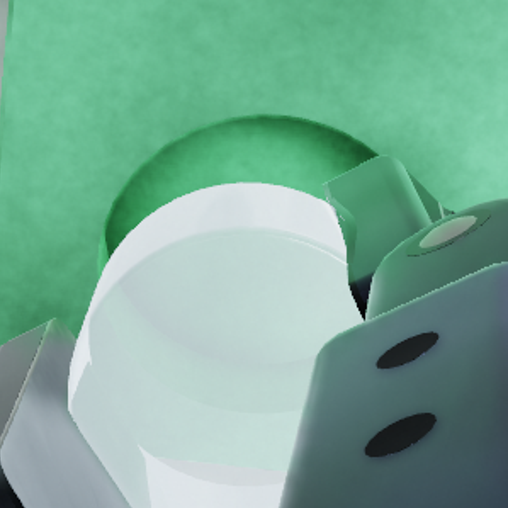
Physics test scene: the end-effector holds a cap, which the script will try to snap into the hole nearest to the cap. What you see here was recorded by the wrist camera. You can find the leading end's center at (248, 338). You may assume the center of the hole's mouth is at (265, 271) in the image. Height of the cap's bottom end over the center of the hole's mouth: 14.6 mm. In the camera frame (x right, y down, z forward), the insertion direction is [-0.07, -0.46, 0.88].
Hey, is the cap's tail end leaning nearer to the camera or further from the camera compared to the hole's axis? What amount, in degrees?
11.4° nearer
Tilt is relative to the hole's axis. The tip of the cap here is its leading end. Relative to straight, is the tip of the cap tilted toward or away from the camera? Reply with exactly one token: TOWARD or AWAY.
AWAY
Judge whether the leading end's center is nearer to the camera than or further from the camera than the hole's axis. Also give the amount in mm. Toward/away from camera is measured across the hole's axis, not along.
0.2 mm nearer
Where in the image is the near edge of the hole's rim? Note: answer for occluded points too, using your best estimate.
(257, 114)
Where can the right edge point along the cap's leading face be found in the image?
(406, 330)
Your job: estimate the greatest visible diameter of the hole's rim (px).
332
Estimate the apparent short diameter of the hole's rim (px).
297
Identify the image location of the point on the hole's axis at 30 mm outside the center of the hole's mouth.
(275, 426)
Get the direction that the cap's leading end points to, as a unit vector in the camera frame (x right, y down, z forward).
[-0.06, -0.28, 0.96]
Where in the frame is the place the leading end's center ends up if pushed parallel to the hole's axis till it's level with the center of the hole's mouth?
(245, 270)
